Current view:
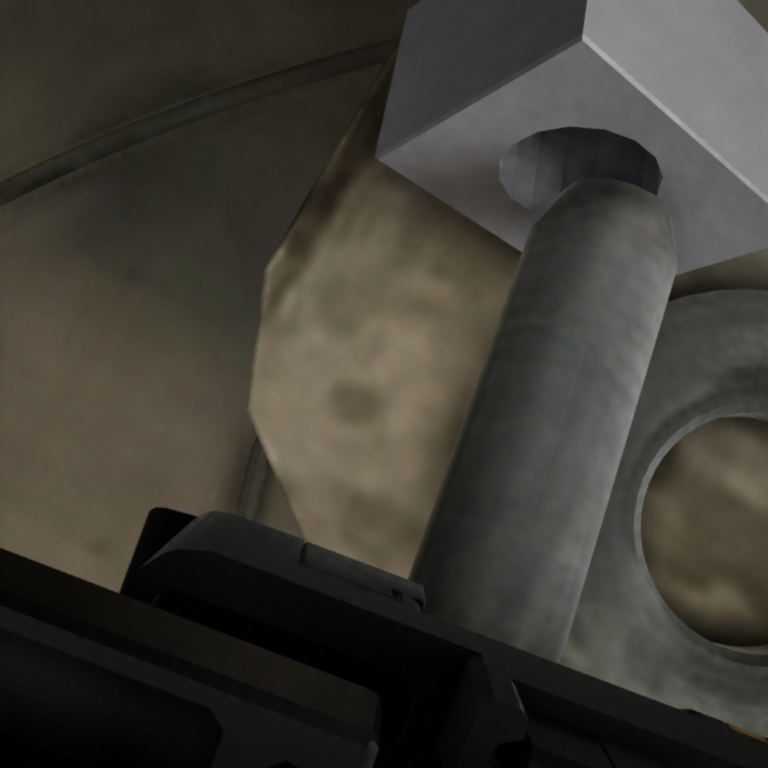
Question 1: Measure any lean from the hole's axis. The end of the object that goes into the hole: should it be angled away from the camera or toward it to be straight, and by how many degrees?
Away from the camera, 3°
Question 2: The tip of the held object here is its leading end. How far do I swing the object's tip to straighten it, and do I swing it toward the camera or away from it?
3°, away from the camera
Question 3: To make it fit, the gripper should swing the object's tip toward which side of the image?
Left
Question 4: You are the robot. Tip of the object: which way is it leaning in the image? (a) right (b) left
a
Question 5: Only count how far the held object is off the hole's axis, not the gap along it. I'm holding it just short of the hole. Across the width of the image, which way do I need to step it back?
To the left.
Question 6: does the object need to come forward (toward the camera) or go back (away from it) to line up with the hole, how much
forward, 1.4 mm
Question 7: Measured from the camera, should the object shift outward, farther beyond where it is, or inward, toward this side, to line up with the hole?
Inward
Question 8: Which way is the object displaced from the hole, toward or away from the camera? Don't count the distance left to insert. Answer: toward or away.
away
